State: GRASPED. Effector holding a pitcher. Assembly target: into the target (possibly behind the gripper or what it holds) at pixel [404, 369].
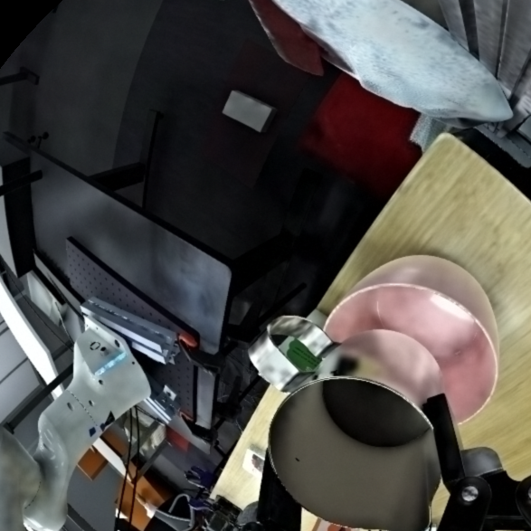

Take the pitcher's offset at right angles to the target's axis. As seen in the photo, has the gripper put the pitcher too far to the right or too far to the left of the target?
It has put it too far to the left.
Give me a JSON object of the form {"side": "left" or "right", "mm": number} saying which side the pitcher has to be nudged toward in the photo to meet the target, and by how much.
{"side": "right", "mm": 8.5}
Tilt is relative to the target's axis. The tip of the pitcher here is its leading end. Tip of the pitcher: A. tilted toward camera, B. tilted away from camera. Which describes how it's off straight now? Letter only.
B
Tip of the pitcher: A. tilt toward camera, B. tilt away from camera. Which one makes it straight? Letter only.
A
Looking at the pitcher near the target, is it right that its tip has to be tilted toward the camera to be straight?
Yes
